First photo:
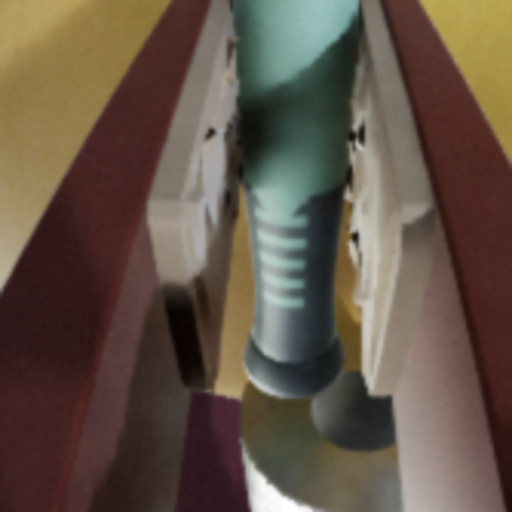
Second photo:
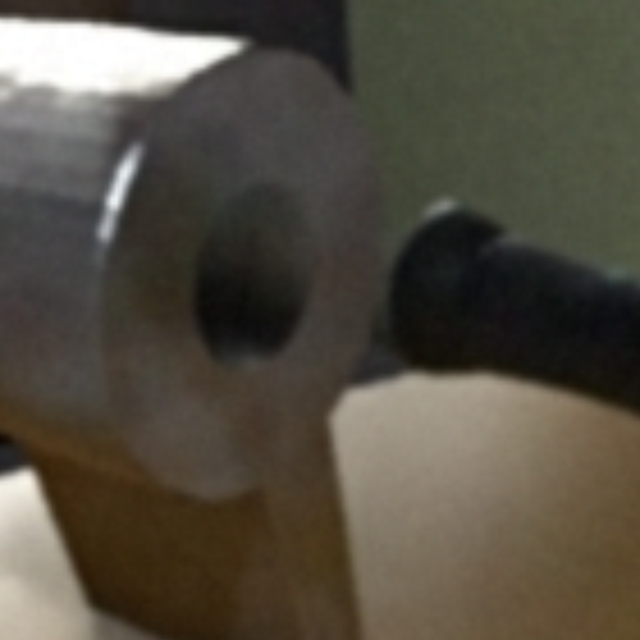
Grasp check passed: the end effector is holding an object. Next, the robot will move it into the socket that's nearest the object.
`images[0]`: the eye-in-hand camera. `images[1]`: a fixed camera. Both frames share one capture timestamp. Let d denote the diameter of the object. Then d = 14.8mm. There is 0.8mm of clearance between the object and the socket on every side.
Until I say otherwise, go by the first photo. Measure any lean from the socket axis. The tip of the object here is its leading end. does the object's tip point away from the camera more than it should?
no
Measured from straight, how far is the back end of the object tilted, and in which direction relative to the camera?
3°, away from the camera
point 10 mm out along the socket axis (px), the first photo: (368, 374)
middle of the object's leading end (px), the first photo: (293, 368)
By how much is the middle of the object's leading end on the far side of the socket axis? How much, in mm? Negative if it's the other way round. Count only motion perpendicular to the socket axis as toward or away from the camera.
+0.7
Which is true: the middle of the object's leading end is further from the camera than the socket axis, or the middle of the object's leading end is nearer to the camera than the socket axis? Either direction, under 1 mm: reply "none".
none
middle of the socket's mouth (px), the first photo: (363, 409)
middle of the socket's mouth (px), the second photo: (256, 278)
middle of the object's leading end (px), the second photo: (417, 282)
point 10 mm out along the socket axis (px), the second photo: (349, 299)
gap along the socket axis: 9.4 mm
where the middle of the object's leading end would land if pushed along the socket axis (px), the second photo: (332, 264)
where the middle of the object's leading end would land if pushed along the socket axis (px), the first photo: (293, 401)
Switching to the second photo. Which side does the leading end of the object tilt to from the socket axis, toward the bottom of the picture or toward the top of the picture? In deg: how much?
3° up
